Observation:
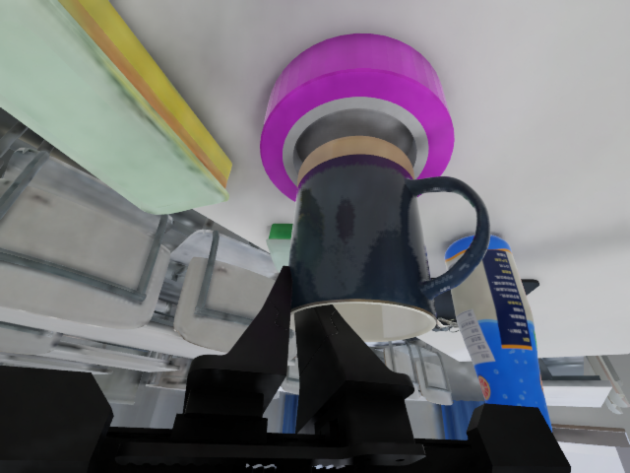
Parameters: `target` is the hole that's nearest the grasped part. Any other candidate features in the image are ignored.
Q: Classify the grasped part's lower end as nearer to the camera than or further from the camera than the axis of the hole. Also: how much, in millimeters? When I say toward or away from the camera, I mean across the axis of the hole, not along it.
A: 9 mm further
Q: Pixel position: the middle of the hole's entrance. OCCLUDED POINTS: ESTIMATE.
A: (353, 162)
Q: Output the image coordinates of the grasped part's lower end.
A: (354, 177)
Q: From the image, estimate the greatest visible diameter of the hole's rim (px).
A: 124
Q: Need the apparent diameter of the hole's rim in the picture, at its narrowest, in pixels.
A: 91
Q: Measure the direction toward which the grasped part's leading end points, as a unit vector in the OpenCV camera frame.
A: [0.05, -0.86, 0.51]
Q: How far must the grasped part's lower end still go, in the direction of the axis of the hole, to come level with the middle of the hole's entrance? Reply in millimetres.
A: 5 mm
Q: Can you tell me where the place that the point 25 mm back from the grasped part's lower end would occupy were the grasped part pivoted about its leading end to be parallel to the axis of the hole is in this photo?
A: (354, 205)
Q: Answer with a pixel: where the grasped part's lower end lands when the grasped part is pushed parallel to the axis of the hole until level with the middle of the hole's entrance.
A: (354, 171)
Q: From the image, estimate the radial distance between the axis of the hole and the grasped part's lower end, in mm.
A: 9
